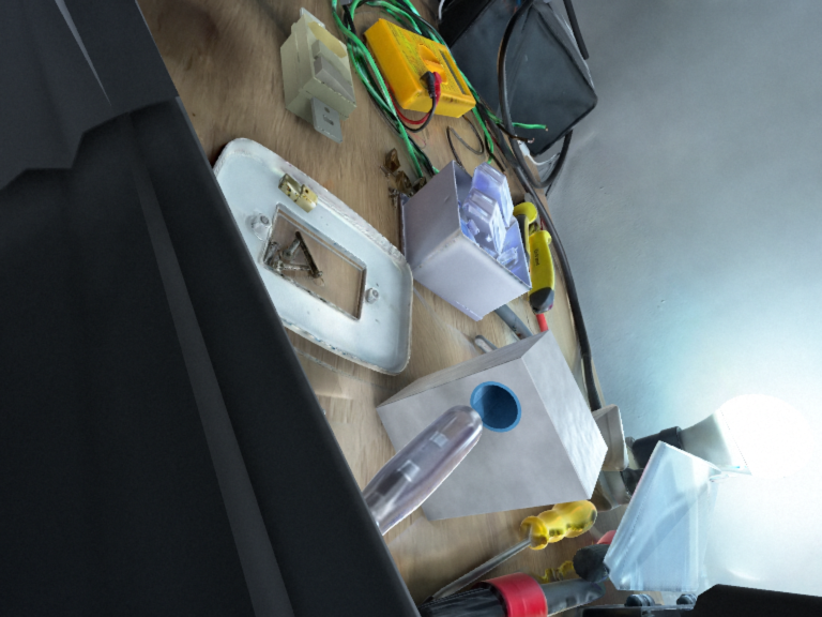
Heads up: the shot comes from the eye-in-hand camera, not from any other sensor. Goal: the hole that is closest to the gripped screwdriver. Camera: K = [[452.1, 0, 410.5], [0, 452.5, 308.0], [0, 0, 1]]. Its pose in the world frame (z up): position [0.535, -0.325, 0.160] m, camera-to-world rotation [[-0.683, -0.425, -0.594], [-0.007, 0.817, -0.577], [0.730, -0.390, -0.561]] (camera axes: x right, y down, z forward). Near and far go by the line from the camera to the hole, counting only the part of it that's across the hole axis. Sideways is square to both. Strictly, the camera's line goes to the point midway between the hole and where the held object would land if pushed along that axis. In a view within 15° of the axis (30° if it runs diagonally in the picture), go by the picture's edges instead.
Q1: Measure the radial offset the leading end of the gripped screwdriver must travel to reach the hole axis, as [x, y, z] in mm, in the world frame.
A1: [-0.8, 0.9, 8.2]

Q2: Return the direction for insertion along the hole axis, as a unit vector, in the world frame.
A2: [-0.75, -0.66, 0.00]

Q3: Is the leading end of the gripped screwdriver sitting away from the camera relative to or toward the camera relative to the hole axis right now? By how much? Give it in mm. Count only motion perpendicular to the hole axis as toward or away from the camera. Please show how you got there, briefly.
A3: Leading end at (467, 420), hole at (495, 407)
Gap along the axis ≈ 11.0 mm
Pushed straight in, it lands at (477, 409)
Its miss has a component of 14.0 px away from the camera
Scale that way ≈ 1.97 px/mm
Offset = 14.0 / 1.97 = 7.1 mm
So: away, 7.1 mm

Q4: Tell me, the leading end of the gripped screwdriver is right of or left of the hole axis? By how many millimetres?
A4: left, 4.3 mm

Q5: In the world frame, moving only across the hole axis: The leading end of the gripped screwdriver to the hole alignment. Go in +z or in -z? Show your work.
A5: Move right ≈ 4.3 mm, along [-0.60, 0.69, 0.40]
Move away from the camera ≈ -7.1 mm, along [-0.26, 0.30, -0.92]
z: 4.3 × 0.4 + -7.1 × -0.92 = 8.3 mm
So: +z
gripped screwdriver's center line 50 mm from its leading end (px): (401, 485)
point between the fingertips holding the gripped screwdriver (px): (289, 607)
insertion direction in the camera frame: [0.52, -0.22, 0.83]
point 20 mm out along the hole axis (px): (475, 427)
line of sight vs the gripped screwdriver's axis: 35°
